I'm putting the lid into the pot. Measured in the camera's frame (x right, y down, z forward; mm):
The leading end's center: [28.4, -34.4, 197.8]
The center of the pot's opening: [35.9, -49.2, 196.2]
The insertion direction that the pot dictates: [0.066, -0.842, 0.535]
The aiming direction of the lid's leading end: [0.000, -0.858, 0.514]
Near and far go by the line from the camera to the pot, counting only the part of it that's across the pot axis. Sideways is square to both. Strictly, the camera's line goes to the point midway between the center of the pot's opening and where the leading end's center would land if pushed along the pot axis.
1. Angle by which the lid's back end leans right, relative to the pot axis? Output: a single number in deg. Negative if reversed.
3.5
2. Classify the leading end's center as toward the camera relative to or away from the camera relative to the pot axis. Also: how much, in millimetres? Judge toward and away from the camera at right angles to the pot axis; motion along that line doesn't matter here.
8.2 mm away
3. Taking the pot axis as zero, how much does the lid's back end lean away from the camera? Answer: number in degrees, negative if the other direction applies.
2.1
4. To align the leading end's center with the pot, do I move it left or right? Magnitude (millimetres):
8.1 mm right
